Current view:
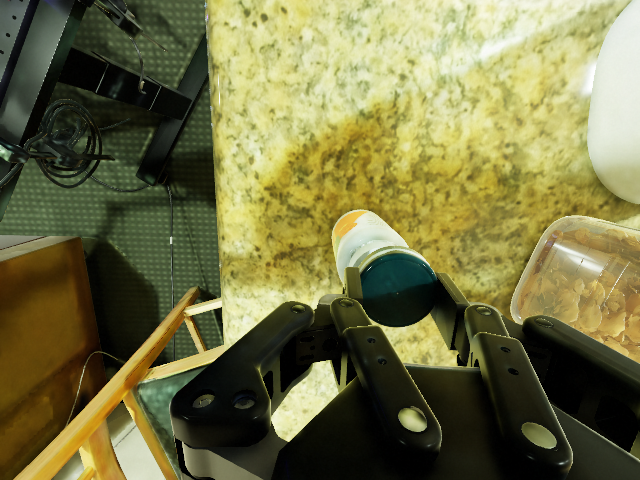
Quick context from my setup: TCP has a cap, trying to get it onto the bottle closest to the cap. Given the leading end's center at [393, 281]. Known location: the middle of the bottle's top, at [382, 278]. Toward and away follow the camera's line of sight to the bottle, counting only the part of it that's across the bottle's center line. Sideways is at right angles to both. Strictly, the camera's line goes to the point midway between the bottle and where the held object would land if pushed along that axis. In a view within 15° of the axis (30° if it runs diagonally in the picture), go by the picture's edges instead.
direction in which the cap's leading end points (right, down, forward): [0.08, -0.29, 0.95]
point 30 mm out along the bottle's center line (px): [393, 300]
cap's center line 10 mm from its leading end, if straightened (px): [397, 288]
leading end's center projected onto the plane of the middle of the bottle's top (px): [386, 269]

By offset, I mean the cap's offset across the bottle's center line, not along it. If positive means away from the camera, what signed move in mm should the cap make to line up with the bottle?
+3.7 mm

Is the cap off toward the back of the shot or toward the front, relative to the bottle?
Toward the front

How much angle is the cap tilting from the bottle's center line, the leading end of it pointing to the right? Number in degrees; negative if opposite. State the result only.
5
